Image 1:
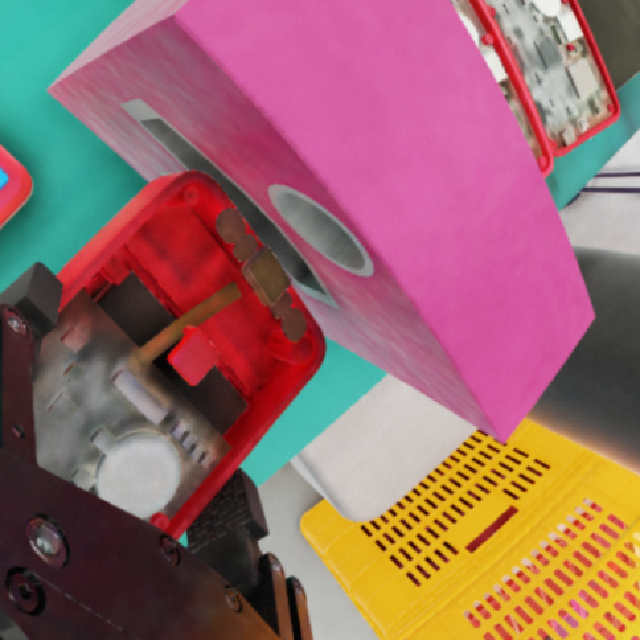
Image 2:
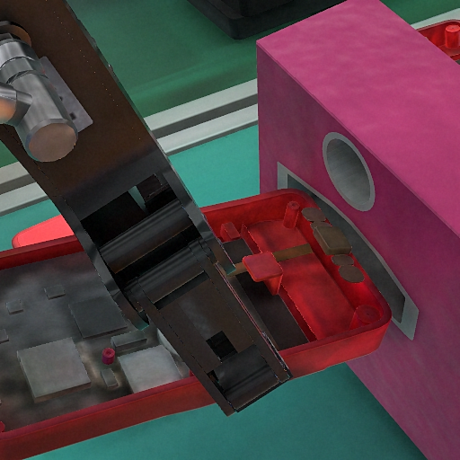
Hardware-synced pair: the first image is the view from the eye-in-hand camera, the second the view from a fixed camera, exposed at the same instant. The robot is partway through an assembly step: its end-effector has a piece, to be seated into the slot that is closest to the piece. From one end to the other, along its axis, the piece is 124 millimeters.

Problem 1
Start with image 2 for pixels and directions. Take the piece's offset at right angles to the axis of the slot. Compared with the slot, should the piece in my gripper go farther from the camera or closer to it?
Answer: It should go farther from the camera.

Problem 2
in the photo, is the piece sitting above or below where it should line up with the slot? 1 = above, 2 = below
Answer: 2

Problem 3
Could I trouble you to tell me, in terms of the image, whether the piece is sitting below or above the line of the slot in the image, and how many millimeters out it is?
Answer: Below, 6 mm

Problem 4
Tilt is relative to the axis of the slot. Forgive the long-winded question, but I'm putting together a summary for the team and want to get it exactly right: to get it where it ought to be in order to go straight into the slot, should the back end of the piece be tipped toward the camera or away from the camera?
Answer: Away

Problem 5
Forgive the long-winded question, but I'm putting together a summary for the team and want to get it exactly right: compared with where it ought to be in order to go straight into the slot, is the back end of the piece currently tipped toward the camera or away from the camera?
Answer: Toward

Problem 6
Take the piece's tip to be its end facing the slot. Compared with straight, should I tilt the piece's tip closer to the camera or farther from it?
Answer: Closer to the camera.

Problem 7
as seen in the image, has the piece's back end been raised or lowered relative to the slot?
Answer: it's been raised.

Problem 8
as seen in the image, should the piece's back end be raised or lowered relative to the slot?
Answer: it should be lowered.

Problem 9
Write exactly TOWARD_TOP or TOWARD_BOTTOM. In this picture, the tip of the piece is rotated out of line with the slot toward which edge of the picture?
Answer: TOWARD_BOTTOM
